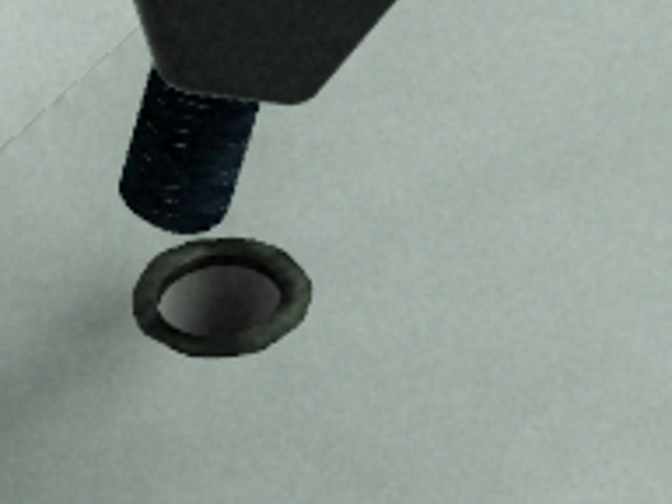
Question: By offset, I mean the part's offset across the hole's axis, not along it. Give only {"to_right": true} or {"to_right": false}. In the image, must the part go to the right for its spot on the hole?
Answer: {"to_right": true}
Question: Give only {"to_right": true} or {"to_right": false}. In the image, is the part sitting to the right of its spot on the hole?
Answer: {"to_right": false}
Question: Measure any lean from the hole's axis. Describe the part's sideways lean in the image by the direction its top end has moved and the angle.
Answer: Right, 17°
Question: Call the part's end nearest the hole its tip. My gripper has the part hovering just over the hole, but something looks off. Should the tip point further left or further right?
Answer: Further right.
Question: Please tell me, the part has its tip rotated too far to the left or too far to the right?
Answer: Too far to the left.
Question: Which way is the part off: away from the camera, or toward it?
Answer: away
